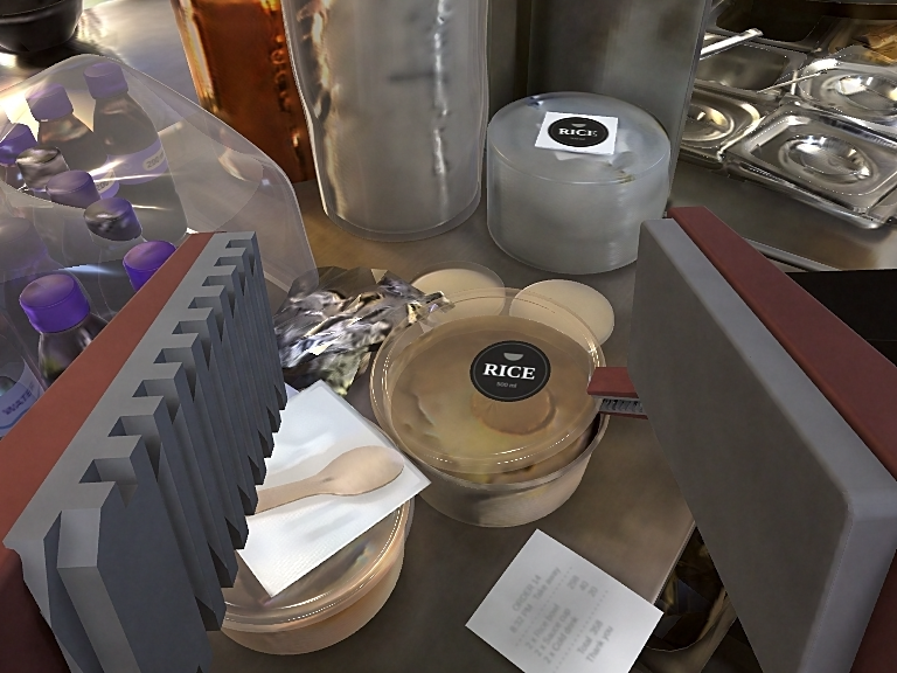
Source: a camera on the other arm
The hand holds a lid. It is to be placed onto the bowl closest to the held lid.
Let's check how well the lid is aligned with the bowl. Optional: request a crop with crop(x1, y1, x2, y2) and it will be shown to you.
crop(270, 100, 760, 590)
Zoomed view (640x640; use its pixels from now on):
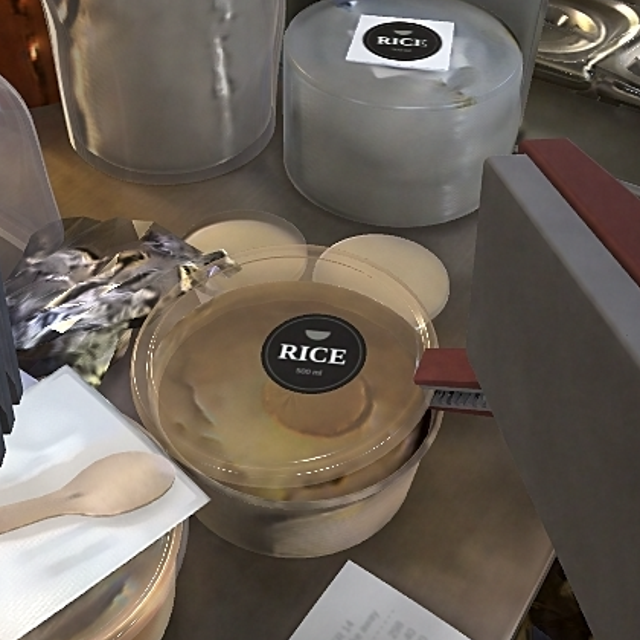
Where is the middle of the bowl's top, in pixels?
(294,379)
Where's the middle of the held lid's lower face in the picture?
(282,355)
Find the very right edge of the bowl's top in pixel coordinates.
(444,384)
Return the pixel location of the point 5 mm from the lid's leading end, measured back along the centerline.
(281,348)
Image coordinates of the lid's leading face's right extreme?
(439,349)
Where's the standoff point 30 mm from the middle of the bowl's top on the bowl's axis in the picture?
(295,337)
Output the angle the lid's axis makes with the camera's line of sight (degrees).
40.9
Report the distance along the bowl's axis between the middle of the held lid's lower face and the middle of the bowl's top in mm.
10 mm
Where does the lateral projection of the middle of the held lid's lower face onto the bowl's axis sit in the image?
(294,365)
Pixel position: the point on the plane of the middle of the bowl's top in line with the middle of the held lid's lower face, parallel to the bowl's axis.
(281,370)
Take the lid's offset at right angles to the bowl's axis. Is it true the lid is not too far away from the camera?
No
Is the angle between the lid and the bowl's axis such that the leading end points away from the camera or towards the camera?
Away
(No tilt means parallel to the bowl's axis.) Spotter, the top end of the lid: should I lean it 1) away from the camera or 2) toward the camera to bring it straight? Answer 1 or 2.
1
